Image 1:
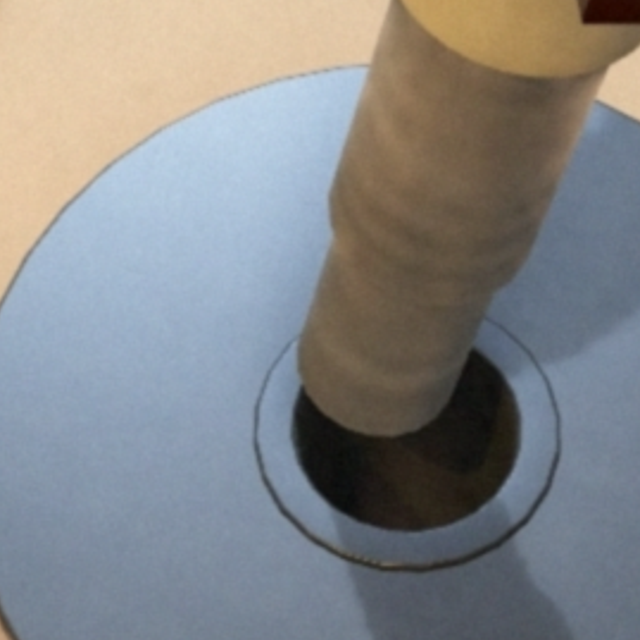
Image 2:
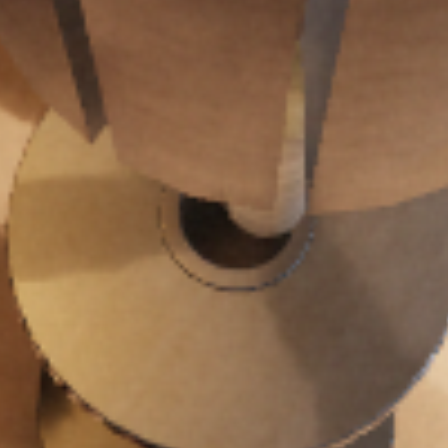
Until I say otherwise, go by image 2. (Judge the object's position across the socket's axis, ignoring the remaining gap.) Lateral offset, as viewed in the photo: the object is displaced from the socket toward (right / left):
Right
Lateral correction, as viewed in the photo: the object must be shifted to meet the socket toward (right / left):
Left
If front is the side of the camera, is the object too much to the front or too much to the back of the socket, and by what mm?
Too much to the back, 1.8 mm.
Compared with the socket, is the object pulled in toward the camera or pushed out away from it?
Pushed out
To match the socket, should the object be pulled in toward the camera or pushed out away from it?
Pulled in
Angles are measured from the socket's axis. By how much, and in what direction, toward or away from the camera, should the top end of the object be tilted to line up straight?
11° away from the camera
